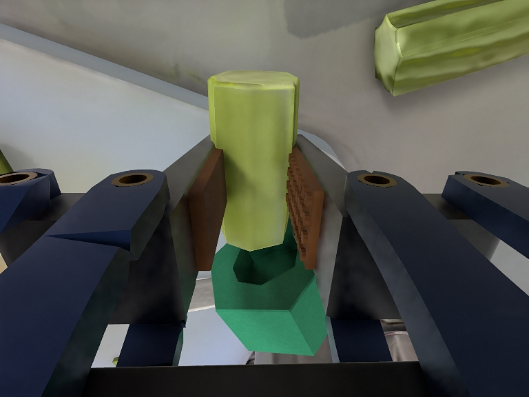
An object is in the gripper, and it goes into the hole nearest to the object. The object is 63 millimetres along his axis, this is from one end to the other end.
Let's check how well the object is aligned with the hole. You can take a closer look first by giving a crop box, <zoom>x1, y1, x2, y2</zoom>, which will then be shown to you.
<zoom>100, 30, 420, 350</zoom>
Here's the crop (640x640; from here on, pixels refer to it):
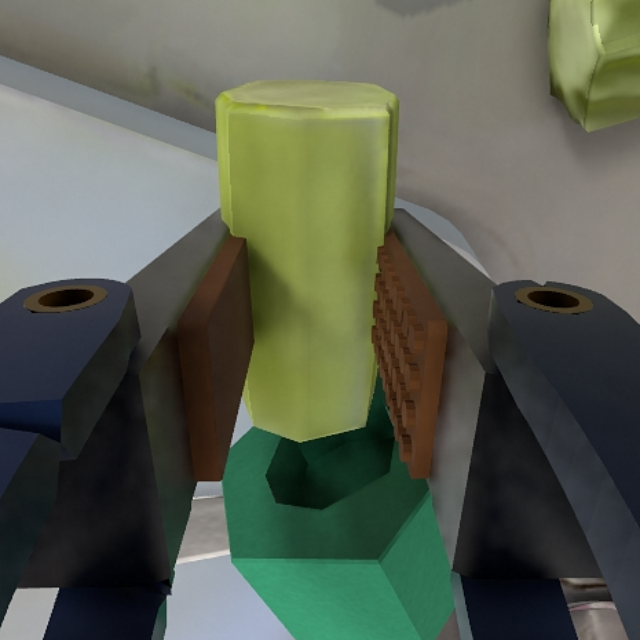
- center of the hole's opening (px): (330, 449)
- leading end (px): (310, 397)
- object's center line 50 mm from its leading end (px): (313, 177)
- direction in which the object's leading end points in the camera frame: [-0.03, 0.82, 0.57]
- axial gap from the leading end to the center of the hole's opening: 14.0 mm
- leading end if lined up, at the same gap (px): (308, 407)
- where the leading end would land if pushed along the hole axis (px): (331, 439)
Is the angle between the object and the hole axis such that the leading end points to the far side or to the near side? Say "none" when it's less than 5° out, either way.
far side
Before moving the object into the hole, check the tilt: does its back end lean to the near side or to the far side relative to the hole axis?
near side
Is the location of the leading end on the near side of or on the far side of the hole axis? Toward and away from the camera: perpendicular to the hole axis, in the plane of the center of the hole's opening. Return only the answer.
far side
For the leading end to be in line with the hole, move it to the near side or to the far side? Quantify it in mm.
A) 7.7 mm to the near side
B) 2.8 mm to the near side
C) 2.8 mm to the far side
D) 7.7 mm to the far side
B
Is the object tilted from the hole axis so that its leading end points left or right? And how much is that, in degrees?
left, 21°
